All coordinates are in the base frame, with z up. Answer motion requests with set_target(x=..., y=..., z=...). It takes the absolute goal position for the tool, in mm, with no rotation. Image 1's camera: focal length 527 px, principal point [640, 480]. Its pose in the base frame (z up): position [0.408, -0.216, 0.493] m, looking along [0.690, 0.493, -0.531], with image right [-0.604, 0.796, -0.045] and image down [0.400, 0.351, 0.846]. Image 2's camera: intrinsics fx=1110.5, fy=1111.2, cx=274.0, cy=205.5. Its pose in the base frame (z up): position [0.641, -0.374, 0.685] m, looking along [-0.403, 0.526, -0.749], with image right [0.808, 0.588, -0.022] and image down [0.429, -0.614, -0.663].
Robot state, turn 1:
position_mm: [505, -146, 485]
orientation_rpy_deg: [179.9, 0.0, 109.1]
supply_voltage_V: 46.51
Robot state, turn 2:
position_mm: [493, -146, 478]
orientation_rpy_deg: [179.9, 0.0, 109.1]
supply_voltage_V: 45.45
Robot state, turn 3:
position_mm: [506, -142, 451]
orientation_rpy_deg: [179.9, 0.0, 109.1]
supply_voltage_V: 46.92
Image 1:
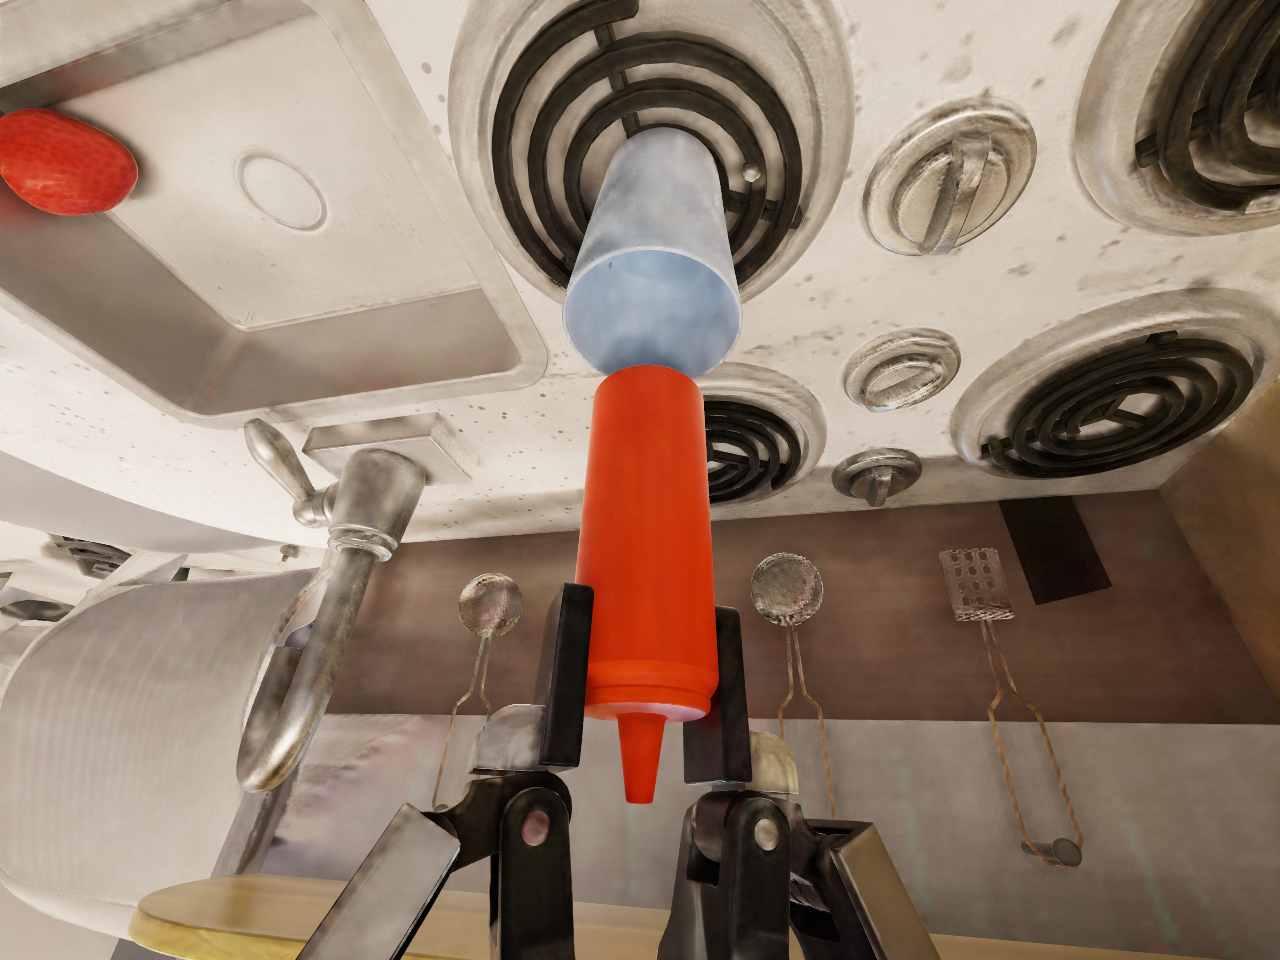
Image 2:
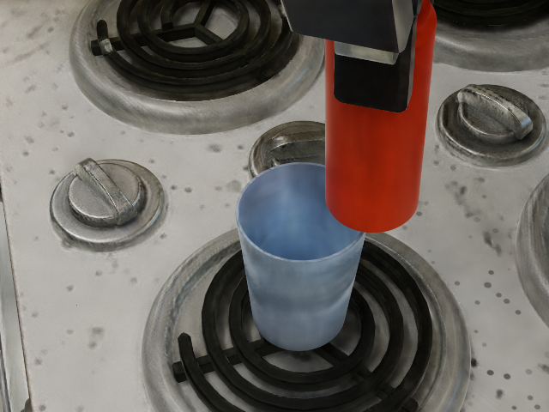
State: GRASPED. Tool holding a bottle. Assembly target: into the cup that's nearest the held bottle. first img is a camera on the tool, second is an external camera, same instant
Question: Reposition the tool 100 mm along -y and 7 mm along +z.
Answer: set_target(x=506, y=-242, z=458)
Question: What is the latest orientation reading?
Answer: [179.9, 0.0, 109.1]
